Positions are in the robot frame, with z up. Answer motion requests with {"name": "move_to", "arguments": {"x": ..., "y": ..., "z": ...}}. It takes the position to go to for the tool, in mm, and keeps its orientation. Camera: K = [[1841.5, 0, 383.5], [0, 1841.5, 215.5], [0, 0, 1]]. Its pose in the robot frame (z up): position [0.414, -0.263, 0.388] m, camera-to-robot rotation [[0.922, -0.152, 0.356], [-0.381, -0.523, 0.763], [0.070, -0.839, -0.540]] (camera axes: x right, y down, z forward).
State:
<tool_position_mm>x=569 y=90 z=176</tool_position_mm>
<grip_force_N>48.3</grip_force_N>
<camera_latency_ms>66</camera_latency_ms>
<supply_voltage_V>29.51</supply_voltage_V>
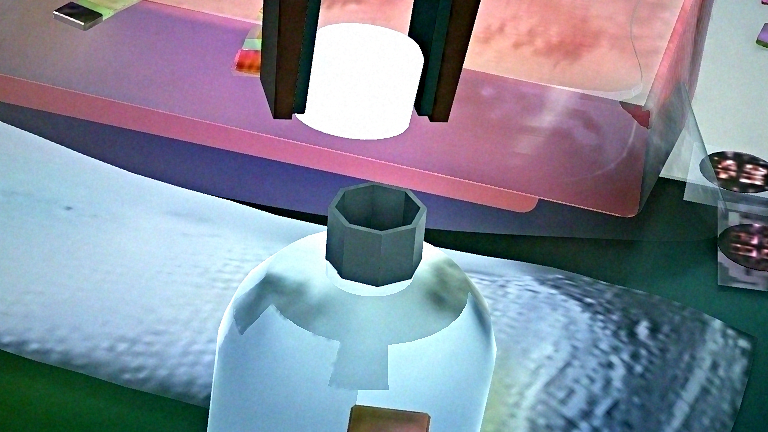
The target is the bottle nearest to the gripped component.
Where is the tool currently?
x=569 y=90 z=176
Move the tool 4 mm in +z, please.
{"name": "move_to", "arguments": {"x": 569, "y": 90, "z": 180}}
